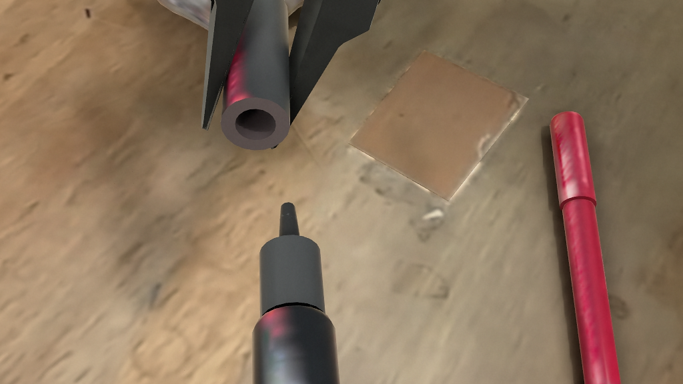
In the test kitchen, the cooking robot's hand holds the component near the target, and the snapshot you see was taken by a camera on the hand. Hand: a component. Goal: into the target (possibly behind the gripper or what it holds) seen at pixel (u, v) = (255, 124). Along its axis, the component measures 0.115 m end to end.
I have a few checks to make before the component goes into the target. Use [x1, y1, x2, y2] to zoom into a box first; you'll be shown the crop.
[60, 44, 400, 384]
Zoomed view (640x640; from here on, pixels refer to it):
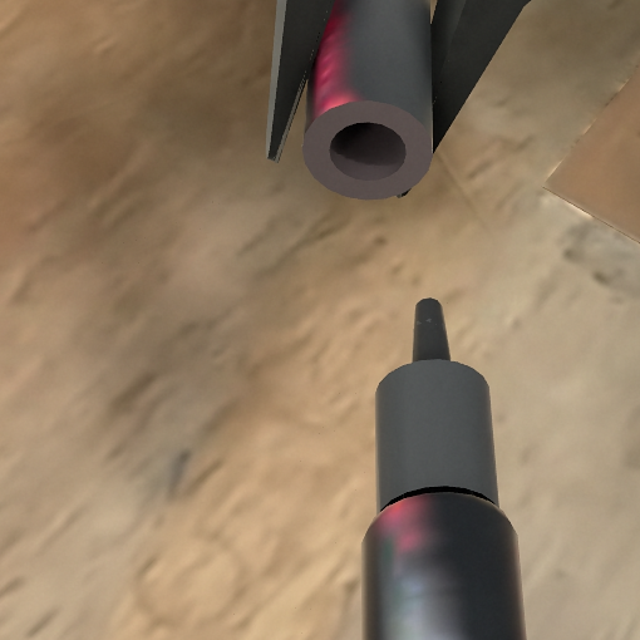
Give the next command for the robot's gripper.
Move the component 7.0 mm left. Then slide it straight in.
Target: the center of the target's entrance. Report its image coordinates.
(367, 152)
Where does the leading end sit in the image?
(428, 305)
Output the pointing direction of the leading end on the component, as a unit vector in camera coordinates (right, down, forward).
[-0.08, -0.73, 0.68]
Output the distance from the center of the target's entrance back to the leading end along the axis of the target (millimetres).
23.4 mm
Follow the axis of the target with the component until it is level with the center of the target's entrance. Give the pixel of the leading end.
(426, 162)
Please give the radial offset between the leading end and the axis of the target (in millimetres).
7.1 mm
